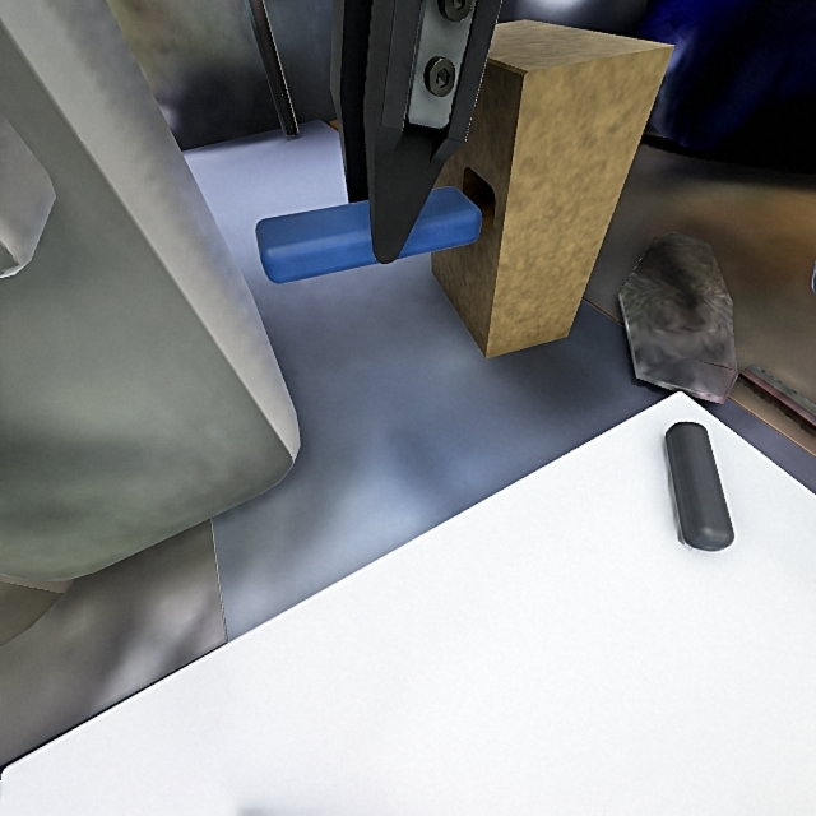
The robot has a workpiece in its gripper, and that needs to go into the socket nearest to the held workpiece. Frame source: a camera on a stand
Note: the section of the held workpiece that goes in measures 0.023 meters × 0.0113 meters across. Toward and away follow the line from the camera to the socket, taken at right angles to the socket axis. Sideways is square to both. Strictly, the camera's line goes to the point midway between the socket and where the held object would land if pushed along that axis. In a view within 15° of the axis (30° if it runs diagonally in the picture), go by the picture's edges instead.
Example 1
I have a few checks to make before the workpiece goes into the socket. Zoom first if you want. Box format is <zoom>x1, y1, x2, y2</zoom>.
<zoom>200, 70, 540, 410</zoom>
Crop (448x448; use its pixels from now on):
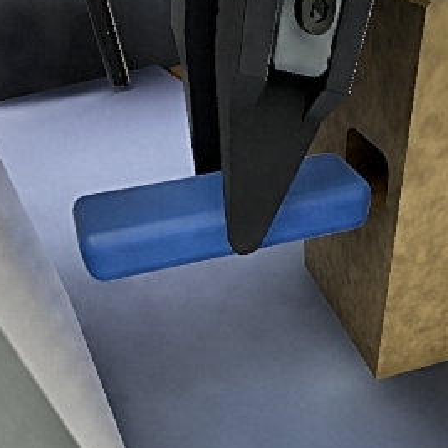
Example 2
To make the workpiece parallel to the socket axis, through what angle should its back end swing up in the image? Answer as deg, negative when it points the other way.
-1
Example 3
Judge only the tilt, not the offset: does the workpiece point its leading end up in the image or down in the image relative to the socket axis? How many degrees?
Down, 1°
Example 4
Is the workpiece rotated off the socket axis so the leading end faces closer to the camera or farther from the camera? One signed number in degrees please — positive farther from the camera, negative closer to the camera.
5
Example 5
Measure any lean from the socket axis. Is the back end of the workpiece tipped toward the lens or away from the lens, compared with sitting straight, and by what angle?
Toward the lens, 5°
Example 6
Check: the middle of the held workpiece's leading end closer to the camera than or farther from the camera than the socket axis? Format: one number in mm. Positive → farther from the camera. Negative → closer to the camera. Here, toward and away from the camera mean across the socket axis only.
3.7
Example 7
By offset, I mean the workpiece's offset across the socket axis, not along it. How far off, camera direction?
3.7 mm too far from the camera.
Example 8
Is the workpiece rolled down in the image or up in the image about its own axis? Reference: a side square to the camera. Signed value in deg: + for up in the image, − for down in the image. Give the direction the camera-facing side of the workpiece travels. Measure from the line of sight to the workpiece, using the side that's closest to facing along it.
-26
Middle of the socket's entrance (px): [364, 170]
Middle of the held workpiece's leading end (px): [354, 187]
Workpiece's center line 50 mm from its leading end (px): [158, 225]
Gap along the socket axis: 1.6 mm
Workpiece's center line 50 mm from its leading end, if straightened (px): [159, 231]
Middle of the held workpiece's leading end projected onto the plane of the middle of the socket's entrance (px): [360, 186]
